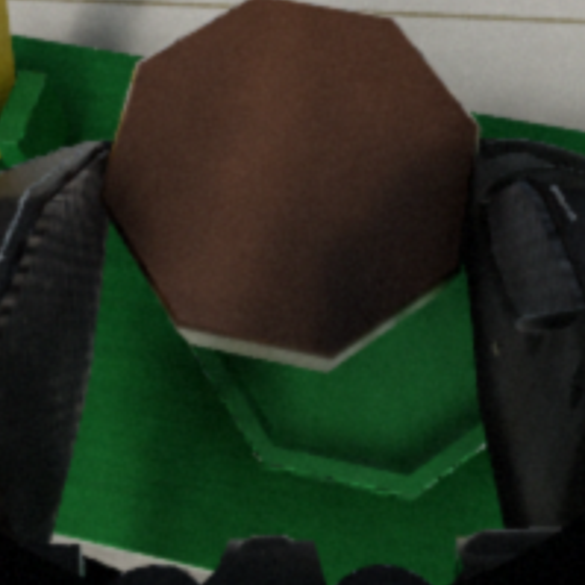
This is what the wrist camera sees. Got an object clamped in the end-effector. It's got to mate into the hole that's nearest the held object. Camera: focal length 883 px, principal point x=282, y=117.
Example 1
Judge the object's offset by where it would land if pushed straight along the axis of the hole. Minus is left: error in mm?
-12.7 mm

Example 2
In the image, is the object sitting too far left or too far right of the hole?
Left

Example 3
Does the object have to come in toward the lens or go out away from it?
in

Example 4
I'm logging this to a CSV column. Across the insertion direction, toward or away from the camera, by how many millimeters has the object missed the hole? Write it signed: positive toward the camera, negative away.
-5.2

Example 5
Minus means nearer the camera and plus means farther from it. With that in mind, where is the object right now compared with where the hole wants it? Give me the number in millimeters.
+5.2 mm

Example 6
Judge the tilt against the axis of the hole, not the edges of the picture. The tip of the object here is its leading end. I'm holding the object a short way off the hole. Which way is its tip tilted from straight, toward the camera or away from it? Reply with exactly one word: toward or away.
away

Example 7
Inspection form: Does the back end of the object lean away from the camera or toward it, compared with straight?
The back end leans 9.9° toward the camera.

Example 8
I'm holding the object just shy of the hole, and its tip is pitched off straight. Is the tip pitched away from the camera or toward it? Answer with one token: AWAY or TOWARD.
AWAY
